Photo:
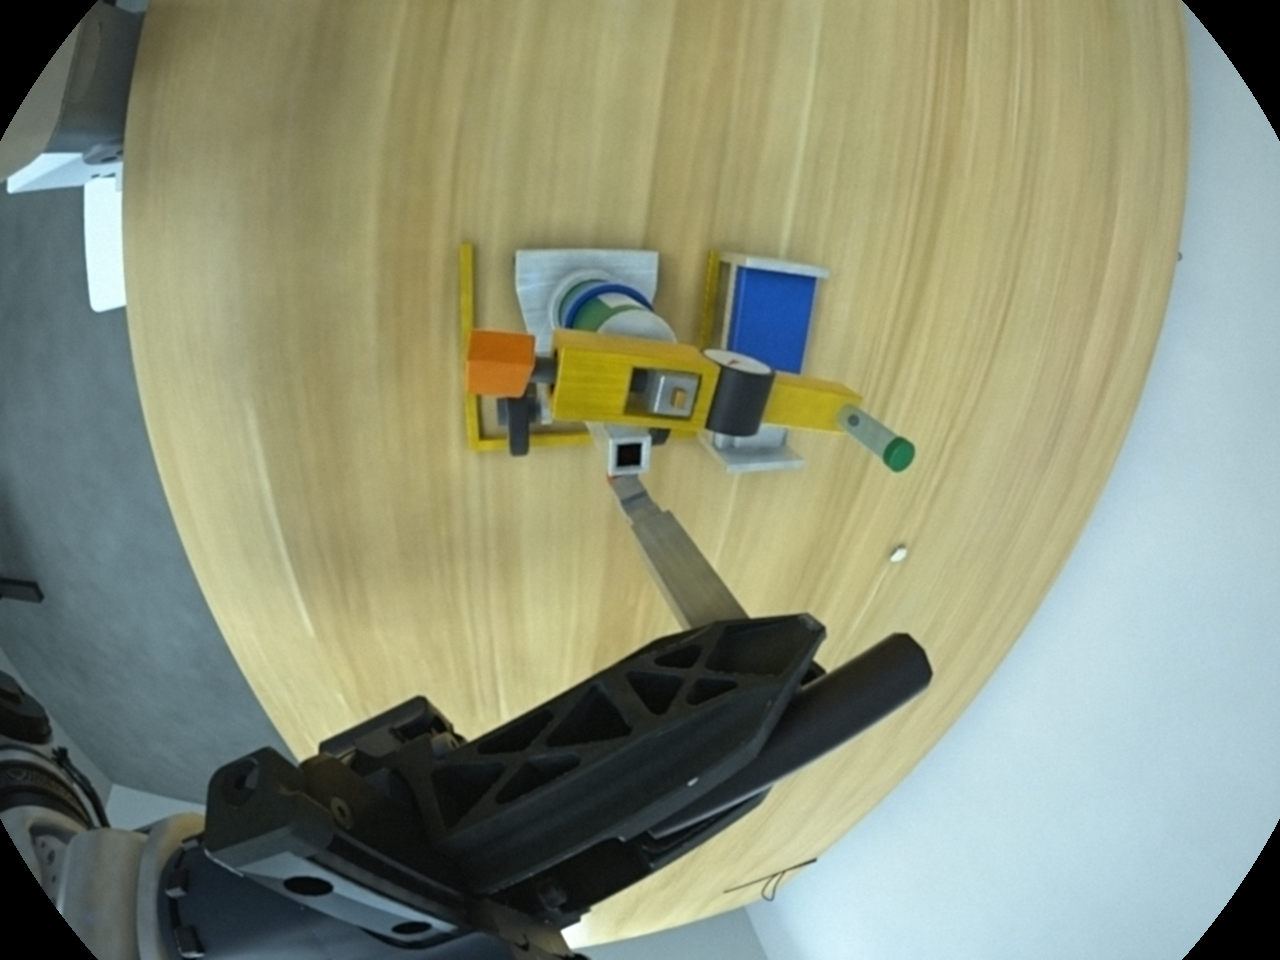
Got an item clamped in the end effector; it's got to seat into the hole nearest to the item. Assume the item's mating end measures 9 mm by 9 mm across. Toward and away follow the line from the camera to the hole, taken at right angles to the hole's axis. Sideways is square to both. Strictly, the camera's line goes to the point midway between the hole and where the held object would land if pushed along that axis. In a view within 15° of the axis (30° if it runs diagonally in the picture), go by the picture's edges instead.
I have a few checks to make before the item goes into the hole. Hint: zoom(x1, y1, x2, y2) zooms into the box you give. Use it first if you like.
zoom(550, 420, 690, 560)
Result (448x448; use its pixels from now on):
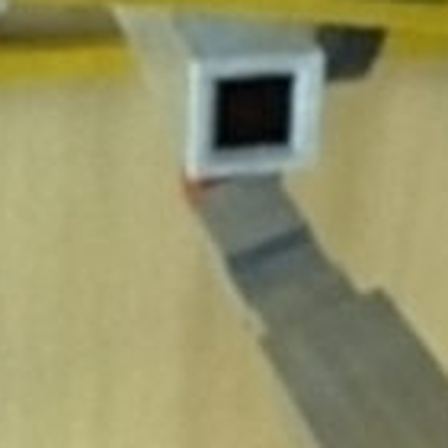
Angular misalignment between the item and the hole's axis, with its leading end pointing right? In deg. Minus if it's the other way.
-4
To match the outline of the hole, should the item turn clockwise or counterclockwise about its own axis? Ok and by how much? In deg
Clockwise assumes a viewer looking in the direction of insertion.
17° clockwise
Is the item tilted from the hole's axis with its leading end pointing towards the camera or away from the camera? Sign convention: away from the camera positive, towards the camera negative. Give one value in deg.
1
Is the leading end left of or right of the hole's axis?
Left
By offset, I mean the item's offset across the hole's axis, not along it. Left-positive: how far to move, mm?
-6.9 mm
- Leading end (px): (232, 206)
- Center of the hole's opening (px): (256, 116)
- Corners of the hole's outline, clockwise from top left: (214, 78), (303, 72), (297, 152), (210, 159)
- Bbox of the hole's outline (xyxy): [210, 72, 303, 159]
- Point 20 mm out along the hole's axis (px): (306, 204)
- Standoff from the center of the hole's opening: 1.56 cm
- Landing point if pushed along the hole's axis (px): (198, 137)
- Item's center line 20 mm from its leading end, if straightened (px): (284, 312)
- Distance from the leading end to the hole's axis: 0.70 cm
